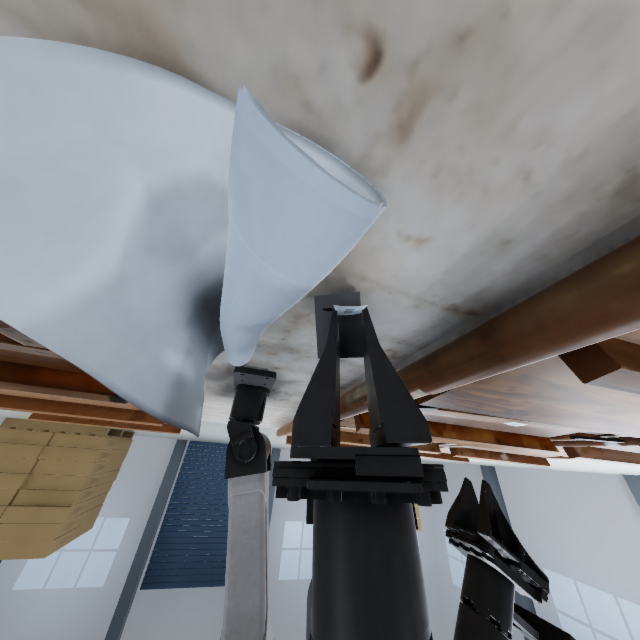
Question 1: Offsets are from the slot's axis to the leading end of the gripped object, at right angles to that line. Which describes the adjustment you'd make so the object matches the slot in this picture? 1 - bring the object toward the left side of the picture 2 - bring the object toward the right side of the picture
1
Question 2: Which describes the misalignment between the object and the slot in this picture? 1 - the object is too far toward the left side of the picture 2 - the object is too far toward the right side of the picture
2
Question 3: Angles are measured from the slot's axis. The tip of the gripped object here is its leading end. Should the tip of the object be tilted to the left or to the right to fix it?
The tip should be tilted to the right.
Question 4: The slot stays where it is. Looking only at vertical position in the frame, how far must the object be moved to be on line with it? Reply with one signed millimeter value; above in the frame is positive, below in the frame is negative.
+3.9 mm
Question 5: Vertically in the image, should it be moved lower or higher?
Higher
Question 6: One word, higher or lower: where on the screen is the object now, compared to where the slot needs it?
lower
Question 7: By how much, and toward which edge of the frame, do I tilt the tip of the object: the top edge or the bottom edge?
5° toward the top edge
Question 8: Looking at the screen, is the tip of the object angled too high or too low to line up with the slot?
Too low
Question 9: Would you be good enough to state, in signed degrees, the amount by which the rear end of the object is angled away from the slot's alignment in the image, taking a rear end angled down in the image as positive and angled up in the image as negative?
-5°
